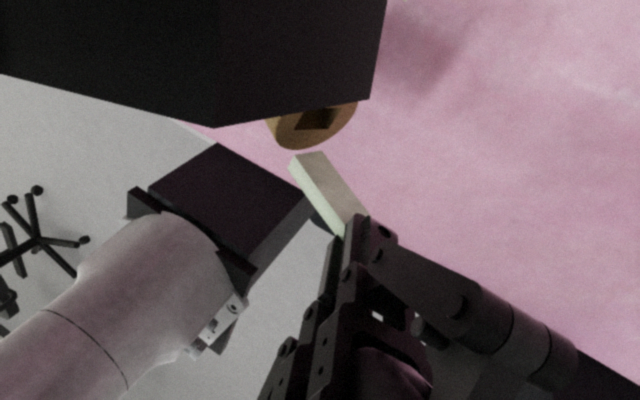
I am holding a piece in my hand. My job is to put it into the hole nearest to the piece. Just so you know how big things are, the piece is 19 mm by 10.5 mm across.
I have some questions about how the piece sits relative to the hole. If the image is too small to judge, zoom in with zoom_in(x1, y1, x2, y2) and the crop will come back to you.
zoom_in(180, 40, 390, 250)
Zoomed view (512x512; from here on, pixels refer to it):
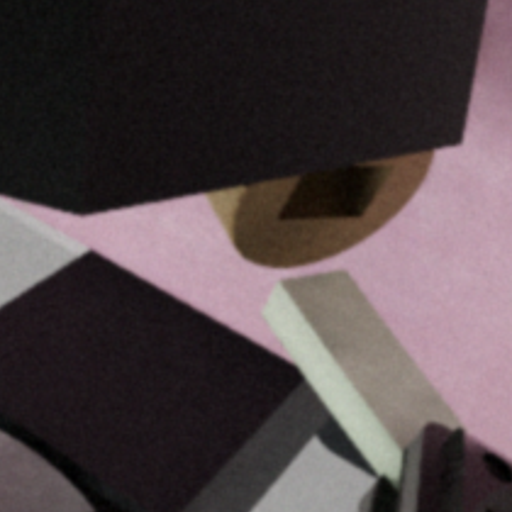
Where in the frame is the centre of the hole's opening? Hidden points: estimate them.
(336, 192)
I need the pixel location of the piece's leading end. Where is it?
(303, 291)
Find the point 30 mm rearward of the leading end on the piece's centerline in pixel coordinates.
(386, 397)
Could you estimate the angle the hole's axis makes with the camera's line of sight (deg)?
58°
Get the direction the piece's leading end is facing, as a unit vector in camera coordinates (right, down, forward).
[-0.56, -0.74, 0.38]
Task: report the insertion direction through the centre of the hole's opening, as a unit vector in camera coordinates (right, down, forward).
[-0.47, -0.80, 0.37]
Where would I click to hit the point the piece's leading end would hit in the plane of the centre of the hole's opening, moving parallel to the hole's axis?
(270, 235)
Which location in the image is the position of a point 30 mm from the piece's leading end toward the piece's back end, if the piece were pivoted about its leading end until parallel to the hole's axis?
(372, 407)
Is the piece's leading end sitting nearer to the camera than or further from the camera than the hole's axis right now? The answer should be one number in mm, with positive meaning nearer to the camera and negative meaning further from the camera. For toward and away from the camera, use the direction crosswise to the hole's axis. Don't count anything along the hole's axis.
-0.5
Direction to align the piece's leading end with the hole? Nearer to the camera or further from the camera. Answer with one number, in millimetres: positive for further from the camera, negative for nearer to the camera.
-0.5
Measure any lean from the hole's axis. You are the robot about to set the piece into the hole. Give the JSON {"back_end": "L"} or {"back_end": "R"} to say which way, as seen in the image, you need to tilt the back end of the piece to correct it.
{"back_end": "L"}
